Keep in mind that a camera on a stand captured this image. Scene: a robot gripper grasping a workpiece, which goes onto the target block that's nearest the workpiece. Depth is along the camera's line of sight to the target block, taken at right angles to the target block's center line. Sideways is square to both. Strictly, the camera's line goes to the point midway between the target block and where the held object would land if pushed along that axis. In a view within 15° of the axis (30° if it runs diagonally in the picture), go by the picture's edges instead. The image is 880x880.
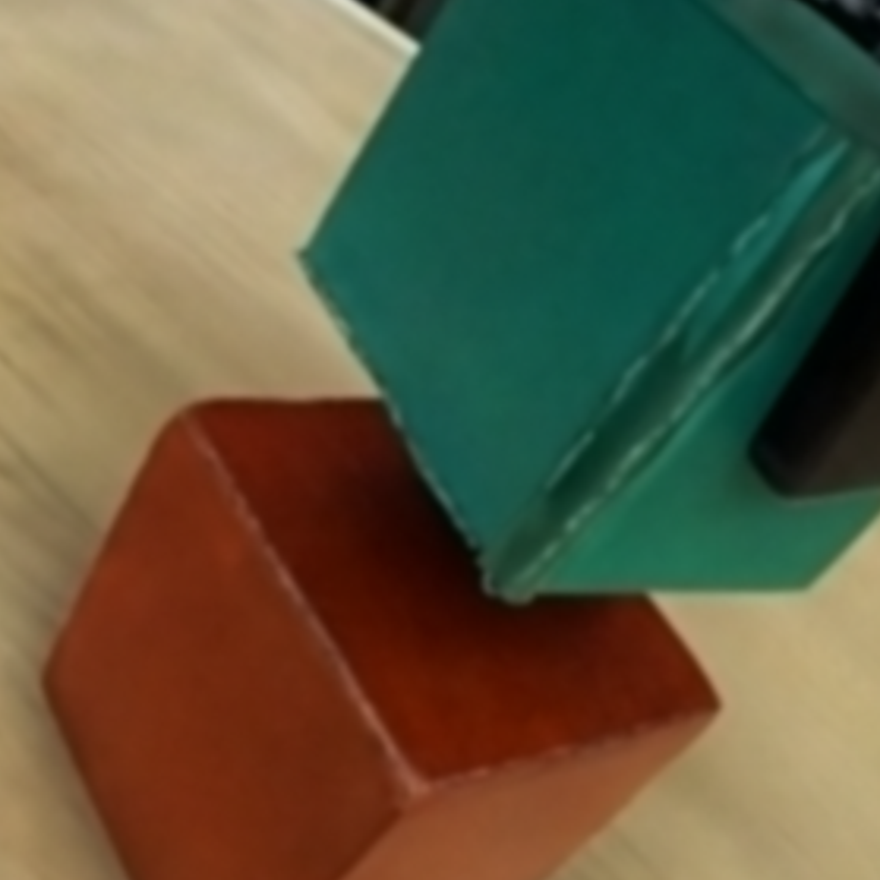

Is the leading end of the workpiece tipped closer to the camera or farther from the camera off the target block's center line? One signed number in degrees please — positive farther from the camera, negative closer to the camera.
-1

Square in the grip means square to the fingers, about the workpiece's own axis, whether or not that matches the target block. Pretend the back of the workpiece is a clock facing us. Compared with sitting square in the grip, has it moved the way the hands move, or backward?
It has moved backward, 2°.

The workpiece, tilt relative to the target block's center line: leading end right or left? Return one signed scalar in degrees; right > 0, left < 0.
-1

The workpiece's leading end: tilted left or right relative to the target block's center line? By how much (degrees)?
left, 1 degree

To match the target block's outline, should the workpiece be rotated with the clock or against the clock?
against

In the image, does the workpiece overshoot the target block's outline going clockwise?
Yes.
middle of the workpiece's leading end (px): (557, 429)
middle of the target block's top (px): (468, 554)
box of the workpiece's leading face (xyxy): [282, 253, 807, 608]
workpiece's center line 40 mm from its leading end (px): (794, 100)
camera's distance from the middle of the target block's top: 13.8 cm
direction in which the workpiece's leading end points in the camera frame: [-0.39, 0.68, 0.62]
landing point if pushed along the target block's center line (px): (468, 551)
